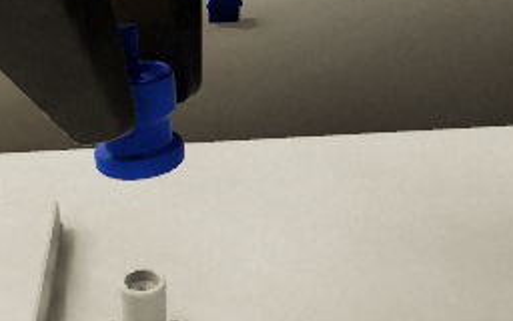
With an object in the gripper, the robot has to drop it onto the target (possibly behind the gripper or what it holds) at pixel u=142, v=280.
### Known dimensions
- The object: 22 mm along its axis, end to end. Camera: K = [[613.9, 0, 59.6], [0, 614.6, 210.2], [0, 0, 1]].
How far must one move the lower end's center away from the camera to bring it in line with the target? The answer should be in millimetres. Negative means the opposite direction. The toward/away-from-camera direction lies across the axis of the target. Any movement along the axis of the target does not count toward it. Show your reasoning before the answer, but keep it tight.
Lower end at [140, 162], target at [142, 280]
Gap along the axis ≈ 21.7 mm
Pushed straight on, it lands at [144, 272]
Its miss has a component of 8.3 px away from the camera
Scale that way ≈ 3.22 px/mm
Offset = 8.3 / 3.22 = 2.6 mm
=> -2.6
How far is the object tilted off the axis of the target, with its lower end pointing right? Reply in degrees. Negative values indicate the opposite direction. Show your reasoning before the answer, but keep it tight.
Lower end at [140, 162]
20 mm back along its center line: [125, 40]
If it were straight, that would be at [135, 39]
The difference has a component of 10.2 px left
At about 6.76 px/mm, that's 10.2 / 6.76 = 1.5 mm
Its top leans asin(1.5 / 20) = 4° that way, so its lower end points right
=> 4
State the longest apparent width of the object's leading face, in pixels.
89 px
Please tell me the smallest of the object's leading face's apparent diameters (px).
35 px
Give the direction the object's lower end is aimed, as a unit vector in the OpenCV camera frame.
[0.17, 0.88, 0.44]
